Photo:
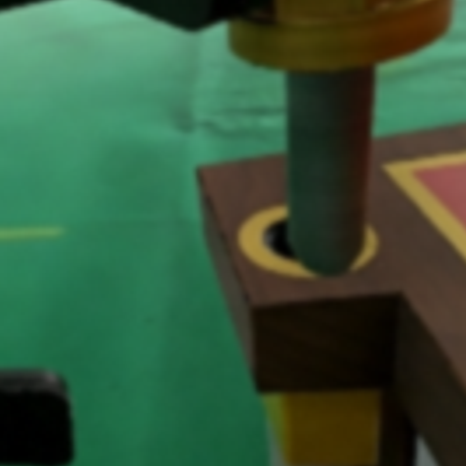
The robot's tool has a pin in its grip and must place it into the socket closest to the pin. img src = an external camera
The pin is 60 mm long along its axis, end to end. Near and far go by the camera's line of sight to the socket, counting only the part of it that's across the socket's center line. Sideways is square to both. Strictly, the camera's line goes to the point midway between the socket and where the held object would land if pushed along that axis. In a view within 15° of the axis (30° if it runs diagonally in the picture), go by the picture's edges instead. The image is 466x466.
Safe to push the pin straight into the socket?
No. Move the pin 1.8 mm left and 9.7 mm farther from the camera. Then slide it straight in.
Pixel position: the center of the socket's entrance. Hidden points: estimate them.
(304, 238)
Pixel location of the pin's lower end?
(325, 264)
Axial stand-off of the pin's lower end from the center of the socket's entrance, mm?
4.6 mm
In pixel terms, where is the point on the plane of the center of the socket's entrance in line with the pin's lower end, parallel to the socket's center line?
(325, 299)
